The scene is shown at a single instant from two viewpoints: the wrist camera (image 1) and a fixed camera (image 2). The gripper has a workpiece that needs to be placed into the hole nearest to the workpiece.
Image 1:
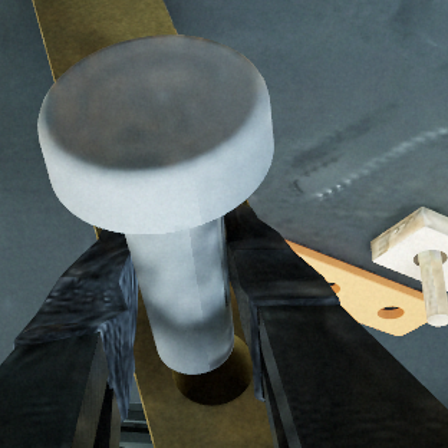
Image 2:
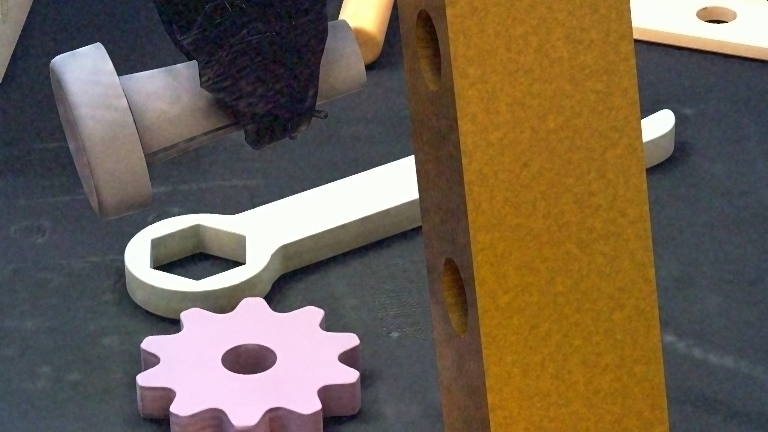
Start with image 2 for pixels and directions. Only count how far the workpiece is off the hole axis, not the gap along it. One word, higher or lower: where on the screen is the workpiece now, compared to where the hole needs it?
higher
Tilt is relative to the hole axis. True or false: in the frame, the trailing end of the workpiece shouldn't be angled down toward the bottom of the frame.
True
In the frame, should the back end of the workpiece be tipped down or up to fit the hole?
up
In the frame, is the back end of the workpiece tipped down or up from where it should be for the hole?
down
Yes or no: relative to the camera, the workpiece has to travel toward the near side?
No
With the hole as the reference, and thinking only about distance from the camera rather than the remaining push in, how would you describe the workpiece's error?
Closer to the camera than the target
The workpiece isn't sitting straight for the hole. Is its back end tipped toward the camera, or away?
Away
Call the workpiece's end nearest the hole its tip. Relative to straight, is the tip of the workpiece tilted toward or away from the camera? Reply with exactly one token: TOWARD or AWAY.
TOWARD
